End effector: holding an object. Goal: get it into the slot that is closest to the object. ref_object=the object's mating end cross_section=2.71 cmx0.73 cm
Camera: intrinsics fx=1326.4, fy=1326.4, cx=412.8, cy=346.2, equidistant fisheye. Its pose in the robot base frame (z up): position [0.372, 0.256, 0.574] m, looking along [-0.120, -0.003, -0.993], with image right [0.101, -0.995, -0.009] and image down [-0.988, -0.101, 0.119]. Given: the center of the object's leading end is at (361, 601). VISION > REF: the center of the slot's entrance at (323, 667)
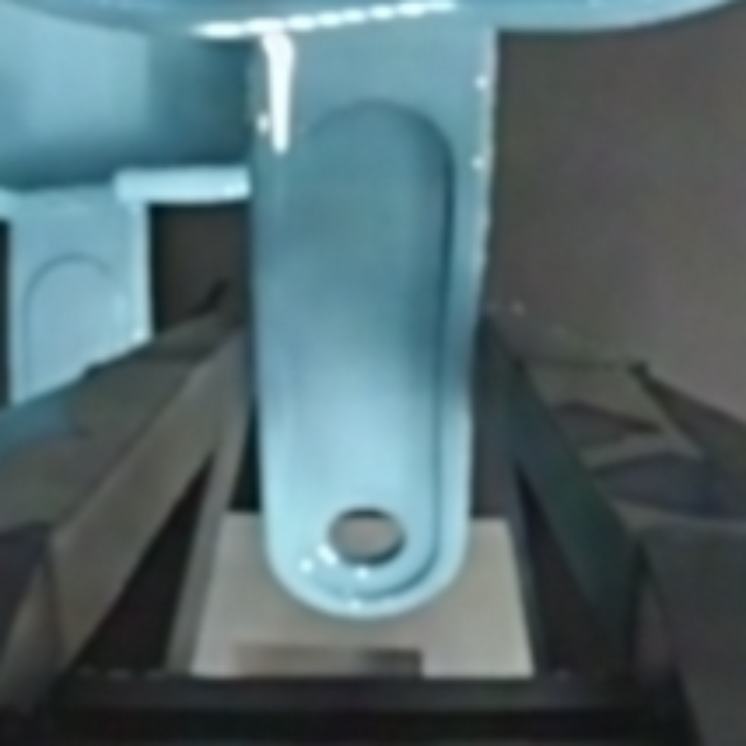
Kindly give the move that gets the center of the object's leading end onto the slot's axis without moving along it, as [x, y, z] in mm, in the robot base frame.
[-0.2, 5.5, -0.2]
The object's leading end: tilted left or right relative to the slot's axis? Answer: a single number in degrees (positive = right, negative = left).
0
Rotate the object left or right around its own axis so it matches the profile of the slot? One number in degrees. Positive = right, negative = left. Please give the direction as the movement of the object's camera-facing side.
-1
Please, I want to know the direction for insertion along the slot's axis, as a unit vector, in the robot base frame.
[-0.91, -0.05, -0.40]
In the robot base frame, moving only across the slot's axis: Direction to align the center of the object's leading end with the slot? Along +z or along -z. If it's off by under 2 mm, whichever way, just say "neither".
neither
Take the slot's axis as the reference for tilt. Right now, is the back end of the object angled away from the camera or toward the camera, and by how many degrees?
Toward the camera, 4 degrees
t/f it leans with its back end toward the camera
true
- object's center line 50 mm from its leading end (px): (370, 300)
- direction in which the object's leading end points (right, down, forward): [-0.04, 0.82, 0.57]
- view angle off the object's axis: 44 degrees
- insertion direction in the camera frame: [-0.04, 0.86, 0.51]
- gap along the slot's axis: 13 mm
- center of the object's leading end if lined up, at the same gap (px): (322, 599)
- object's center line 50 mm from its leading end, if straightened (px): (368, 285)
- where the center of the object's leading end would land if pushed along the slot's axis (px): (360, 670)
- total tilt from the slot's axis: 4 degrees
